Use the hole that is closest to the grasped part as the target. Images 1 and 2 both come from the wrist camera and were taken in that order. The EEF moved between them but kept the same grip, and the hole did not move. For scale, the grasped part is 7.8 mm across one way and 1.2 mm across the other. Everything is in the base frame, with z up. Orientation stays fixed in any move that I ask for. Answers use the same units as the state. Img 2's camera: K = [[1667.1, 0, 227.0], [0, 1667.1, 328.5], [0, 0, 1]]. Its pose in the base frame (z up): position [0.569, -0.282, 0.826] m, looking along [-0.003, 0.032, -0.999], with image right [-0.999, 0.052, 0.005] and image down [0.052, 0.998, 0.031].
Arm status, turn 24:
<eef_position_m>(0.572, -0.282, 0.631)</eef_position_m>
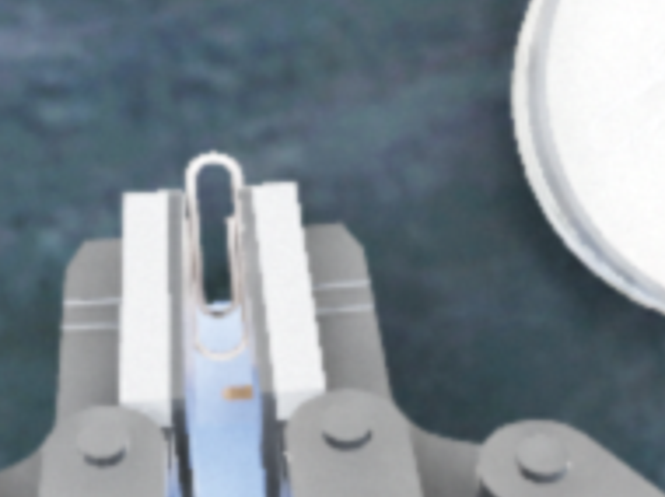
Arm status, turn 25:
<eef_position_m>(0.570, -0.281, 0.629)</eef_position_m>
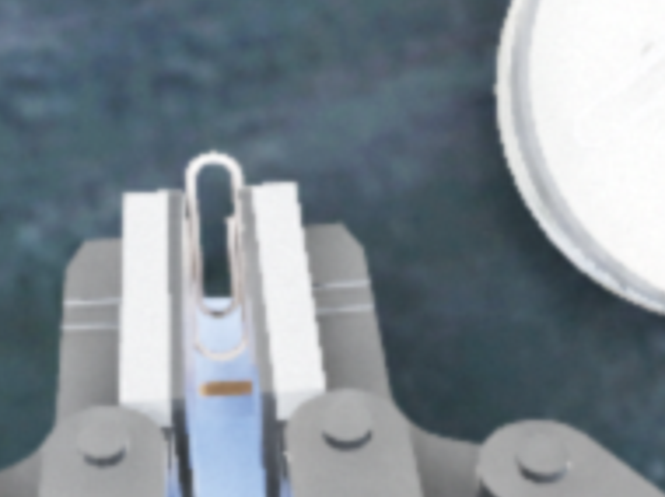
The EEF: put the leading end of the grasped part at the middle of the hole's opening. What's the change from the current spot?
(-0.002, 0.004, -0.004)
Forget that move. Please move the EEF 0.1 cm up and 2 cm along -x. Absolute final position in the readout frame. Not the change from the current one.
(0.550, -0.281, 0.630)
